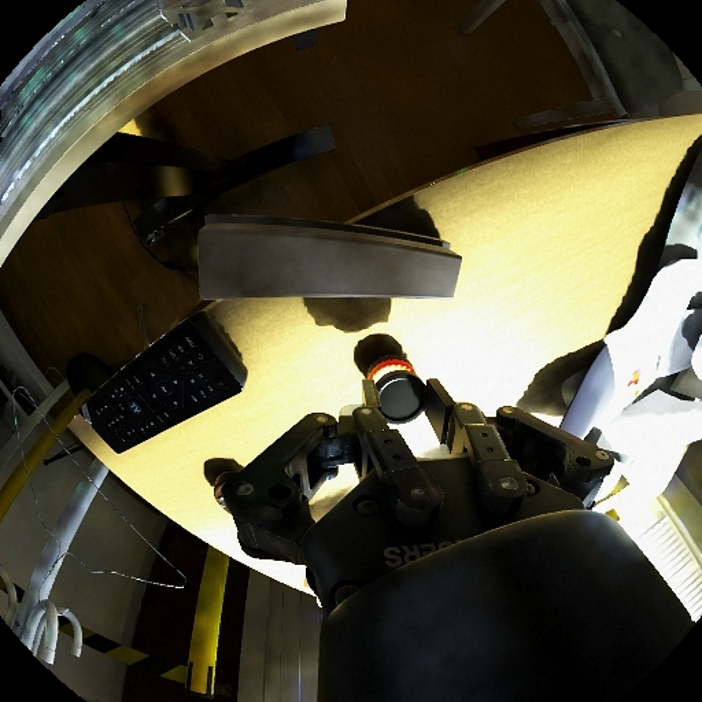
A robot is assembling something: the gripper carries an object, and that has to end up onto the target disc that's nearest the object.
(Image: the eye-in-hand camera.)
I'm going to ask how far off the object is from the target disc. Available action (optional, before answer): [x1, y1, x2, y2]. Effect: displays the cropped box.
[310, 290, 450, 430]
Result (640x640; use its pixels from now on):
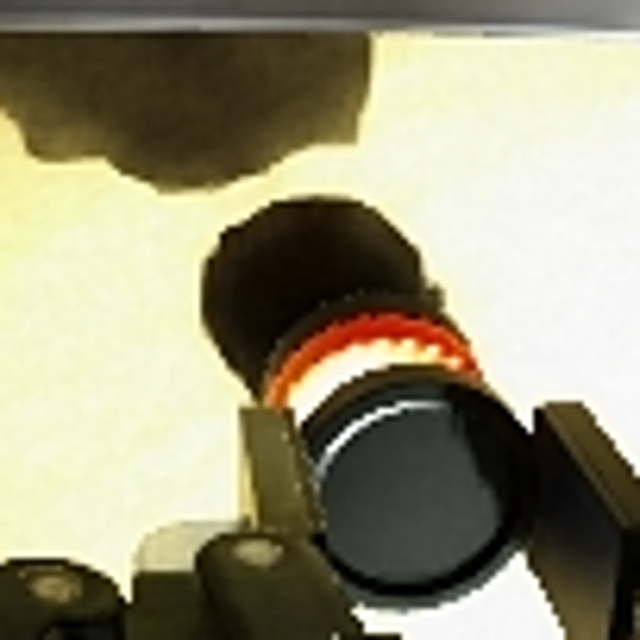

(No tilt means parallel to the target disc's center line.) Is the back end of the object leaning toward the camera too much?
Yes

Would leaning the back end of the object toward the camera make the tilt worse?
Yes

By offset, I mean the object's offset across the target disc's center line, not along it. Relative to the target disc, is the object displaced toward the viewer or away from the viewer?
Toward the viewer

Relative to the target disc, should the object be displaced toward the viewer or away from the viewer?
Away from the viewer

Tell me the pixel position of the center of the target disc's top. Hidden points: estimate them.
(382, 434)

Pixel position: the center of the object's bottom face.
(406, 479)

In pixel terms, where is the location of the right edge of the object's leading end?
(527, 439)

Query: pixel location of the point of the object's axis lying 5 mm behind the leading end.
(414, 497)

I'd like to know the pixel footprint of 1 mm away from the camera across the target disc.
5.8

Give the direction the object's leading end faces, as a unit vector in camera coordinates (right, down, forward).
[-0.03, -0.30, 0.95]

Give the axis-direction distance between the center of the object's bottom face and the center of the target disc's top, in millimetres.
18.2 mm

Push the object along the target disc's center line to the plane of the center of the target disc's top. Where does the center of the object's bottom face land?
(382, 399)

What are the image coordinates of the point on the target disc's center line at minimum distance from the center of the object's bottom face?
(406, 516)

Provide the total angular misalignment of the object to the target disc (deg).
11°
